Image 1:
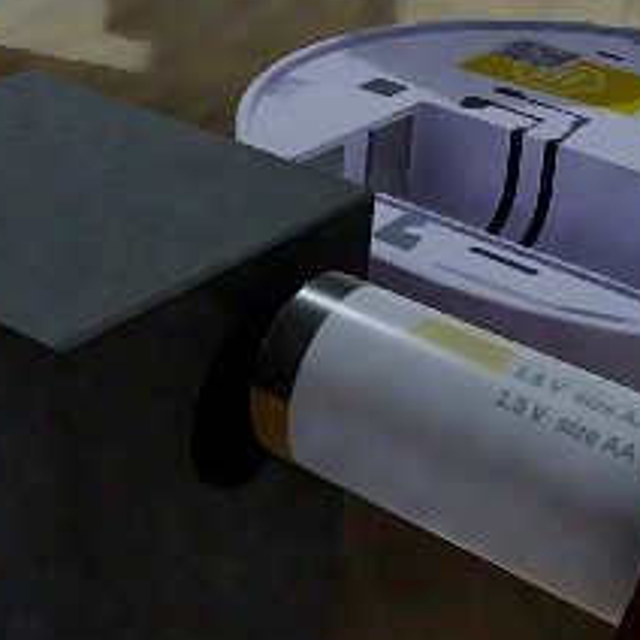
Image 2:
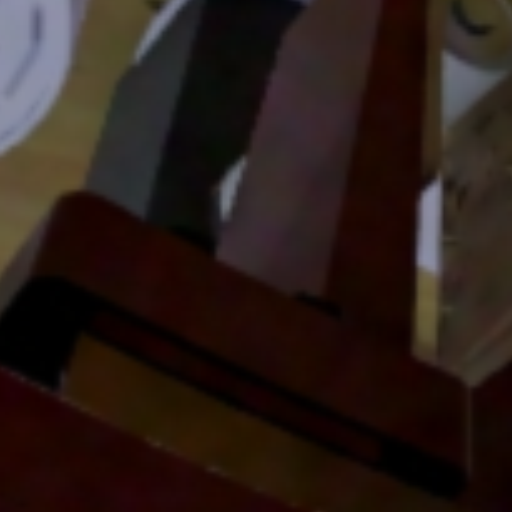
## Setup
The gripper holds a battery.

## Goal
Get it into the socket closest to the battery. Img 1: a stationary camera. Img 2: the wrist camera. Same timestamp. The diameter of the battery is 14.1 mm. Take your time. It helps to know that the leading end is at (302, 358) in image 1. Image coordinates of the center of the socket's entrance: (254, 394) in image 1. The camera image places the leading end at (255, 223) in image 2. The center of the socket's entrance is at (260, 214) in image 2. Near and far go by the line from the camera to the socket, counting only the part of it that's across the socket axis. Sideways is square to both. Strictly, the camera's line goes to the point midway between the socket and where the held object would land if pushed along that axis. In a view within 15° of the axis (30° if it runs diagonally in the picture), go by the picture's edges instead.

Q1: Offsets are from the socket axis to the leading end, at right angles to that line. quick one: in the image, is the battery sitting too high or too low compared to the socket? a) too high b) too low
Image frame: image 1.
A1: a

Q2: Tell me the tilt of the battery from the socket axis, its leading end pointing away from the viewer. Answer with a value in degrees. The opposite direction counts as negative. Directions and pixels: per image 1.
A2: -1
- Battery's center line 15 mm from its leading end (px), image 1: (476, 437)
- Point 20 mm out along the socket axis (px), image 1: (484, 501)
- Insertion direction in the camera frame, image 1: [-0.81, -0.22, 0.55]
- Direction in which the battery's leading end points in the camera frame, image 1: [-0.81, -0.24, 0.53]
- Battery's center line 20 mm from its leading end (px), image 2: (333, 149)
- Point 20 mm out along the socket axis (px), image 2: (336, 145)
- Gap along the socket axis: 3.0 mm
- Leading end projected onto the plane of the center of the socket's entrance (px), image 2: (245, 233)
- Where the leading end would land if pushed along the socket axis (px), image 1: (270, 344)
